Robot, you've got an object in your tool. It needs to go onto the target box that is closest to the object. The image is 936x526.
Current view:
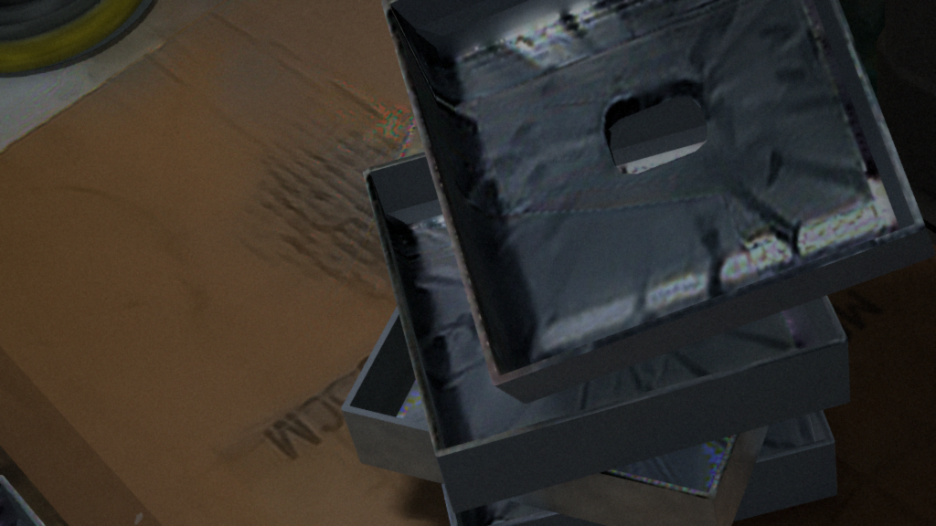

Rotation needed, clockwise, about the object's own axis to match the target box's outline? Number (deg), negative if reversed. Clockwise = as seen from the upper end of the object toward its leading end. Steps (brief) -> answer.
Across its leading end, its midline runs from (468, 214) to (861, 59)
Matched to the target box, that would run from (471, 223) to (857, 50)
So it's rolled about 3° clockwise
=> -3
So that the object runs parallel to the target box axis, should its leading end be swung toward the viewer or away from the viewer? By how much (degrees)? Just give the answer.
26° toward
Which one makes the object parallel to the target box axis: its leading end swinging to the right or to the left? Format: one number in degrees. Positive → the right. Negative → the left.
-12
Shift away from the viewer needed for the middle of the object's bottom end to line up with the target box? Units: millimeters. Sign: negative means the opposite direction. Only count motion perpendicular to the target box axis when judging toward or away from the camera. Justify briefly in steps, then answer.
Leading end at (659, 138), target box at (588, 249)
Gap along the axis ≈ 44.2 mm
Pushed straight on, it lands at (672, 234)
Its miss has a component of 1.8 px away from the viewer
Scale that way ≈ 2.25 px/mm
Offset = 1.8 / 2.25 = 0.8 mm
=> -0.8
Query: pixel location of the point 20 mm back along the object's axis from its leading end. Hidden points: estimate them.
(644, 119)
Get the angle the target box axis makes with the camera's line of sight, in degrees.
42
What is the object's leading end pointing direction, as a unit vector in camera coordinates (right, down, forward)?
[0.33, 0.24, 0.91]
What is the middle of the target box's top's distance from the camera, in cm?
62.8 cm
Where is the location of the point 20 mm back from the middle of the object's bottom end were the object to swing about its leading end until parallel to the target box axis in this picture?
(653, 92)
